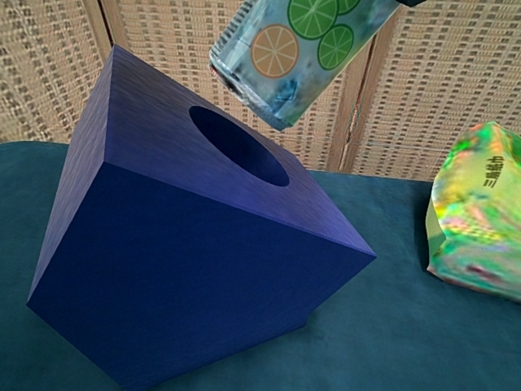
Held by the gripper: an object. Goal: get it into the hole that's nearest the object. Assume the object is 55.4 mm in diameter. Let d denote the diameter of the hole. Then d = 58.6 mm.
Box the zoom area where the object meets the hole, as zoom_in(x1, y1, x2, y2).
zoom_in(120, 0, 390, 270)
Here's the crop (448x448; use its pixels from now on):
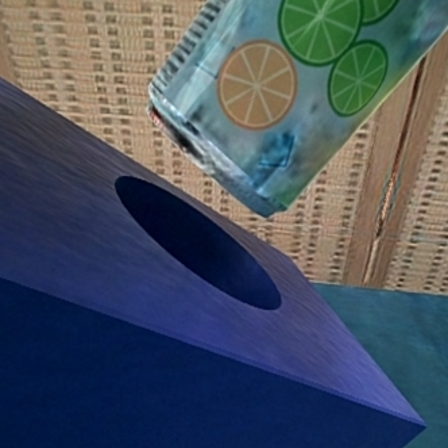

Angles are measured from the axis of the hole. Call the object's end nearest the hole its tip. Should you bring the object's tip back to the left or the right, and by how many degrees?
The right, 3°

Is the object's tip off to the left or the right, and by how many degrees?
The left, 3°

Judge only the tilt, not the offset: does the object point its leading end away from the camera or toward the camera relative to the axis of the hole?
toward

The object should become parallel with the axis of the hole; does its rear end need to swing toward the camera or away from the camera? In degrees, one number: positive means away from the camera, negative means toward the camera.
-2

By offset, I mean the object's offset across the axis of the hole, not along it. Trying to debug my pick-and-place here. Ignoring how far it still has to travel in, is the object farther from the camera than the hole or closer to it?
Farther

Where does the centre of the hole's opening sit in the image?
[204, 241]

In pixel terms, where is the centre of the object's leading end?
[209, 165]

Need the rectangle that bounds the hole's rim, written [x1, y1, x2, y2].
[115, 176, 281, 310]

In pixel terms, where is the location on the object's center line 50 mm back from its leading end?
[321, 24]

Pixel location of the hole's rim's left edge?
[119, 176]

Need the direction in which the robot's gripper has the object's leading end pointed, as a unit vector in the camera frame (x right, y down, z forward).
[-0.65, 0.69, 0.31]

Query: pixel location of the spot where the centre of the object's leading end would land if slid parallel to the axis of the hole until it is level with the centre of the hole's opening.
[182, 204]
